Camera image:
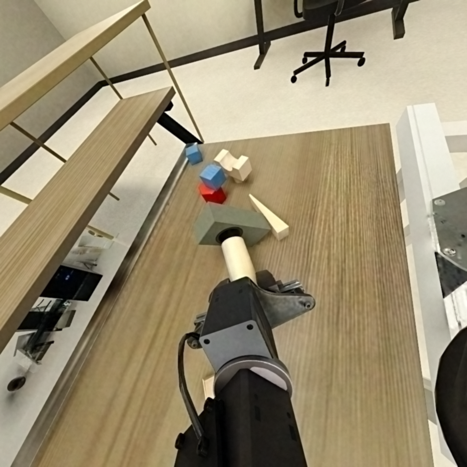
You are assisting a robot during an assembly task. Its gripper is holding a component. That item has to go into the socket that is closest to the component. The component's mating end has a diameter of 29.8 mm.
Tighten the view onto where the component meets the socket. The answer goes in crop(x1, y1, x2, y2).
crop(170, 200, 270, 300)
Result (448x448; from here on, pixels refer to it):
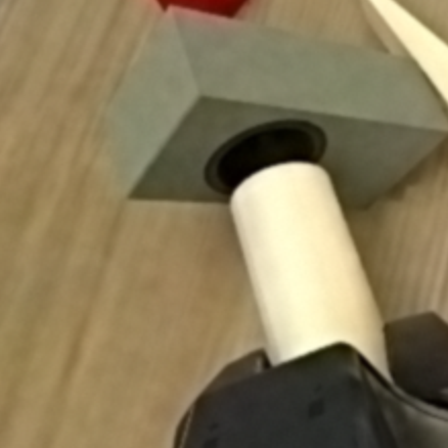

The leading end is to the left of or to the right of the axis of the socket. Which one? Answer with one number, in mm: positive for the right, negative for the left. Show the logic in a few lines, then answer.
Leading end at [279, 191], socket at [266, 160]
Gap along the axis ≈ 11.3 mm
Pushed straight in, it lands at [268, 159]
Its miss has a component of 1.5 px to the right
Scale that way ≈ 3.39 px/mm
Offset = 1.5 / 3.39 = 0.4 mm
So: 0.4

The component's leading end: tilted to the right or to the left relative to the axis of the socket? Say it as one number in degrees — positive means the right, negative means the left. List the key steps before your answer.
Leading end at [279, 191]
30 mm back along its center line: [309, 284]
If it were straight, that would be at [314, 284]
The difference has a component of 4.4 px to the left
At about 3.75 px/mm, that's 4.4 / 3.75 = 1.2 mm
Its tail end leans asin(1.2 / 30) = 2° that way, so its leading end points to the right
So: 2

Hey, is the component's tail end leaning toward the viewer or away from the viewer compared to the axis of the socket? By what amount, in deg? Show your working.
Leading end at [279, 191]
30 mm back along its center line: [309, 284]
If it were straight, that would be at [314, 284]
The difference has a component of 1.4 px toward the viewer
At about 1.35 px/mm, that's 1.4 / 1.35 = 1.0 mm
Its tail end leans asin(1.0 / 30) = 2° that way, so its leading end points away from the viewer
So: Toward, 2°

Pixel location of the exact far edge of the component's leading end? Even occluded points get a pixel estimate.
[288, 214]

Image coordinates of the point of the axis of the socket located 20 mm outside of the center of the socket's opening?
[287, 217]

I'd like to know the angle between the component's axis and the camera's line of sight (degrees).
60°

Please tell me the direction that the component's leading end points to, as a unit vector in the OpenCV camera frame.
[-0.26, -0.80, 0.54]
